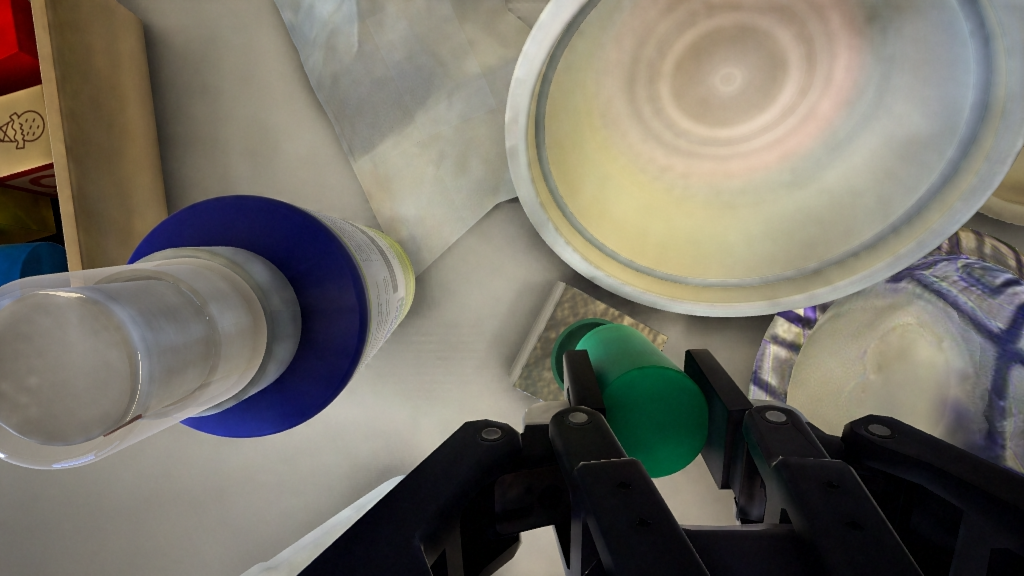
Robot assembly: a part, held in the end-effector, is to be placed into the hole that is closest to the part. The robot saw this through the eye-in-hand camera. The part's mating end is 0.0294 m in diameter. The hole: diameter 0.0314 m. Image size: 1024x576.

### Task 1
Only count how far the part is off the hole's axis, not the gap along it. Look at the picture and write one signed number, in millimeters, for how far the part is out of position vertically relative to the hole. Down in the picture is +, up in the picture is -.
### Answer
-5 mm
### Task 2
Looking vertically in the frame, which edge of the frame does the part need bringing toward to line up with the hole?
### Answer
The bottom edge
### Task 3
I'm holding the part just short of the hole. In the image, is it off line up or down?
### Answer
up
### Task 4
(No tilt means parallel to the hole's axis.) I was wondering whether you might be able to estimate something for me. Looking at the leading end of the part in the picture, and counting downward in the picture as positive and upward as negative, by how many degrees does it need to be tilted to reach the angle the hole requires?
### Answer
+3.5°
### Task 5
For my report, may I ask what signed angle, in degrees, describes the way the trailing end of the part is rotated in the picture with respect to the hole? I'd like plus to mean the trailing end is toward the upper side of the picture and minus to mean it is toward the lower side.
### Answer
-3.5°
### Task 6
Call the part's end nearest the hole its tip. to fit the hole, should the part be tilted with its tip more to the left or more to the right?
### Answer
left
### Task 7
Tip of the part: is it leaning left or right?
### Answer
Right.
